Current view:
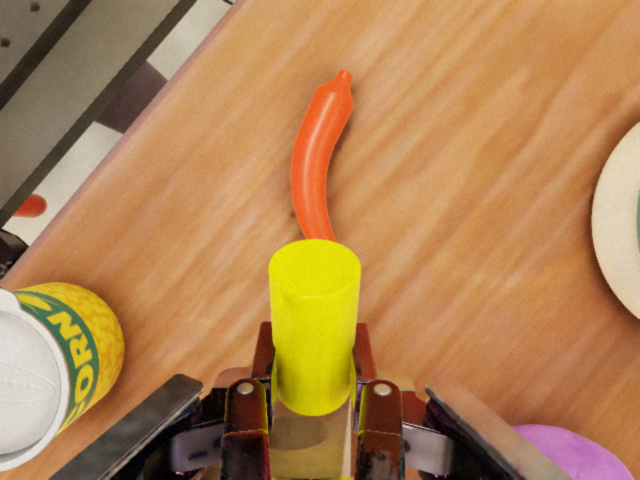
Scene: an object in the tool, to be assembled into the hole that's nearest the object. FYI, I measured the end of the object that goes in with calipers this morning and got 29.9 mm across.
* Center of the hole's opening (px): [289, 432]
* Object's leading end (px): [313, 383]
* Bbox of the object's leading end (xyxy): [275, 354, 351, 416]
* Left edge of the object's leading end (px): [275, 384]
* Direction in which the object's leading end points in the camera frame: [-0.02, 0.81, 0.59]

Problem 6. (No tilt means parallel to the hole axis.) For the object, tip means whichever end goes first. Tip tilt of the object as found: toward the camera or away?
As found, the tip is tilted 34.1° away from the camera.

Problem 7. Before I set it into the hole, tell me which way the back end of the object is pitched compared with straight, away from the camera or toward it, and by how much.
Toward the camera by 34.1°

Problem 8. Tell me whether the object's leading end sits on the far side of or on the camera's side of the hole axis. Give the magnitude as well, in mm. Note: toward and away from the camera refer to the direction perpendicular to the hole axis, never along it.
Camera's side, 0.5 mm

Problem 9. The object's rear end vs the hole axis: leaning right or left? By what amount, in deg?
Left, 0.4°

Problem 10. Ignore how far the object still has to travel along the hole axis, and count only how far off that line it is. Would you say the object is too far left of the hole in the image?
No

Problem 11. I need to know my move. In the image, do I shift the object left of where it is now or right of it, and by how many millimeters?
Left of it, 9.2 mm
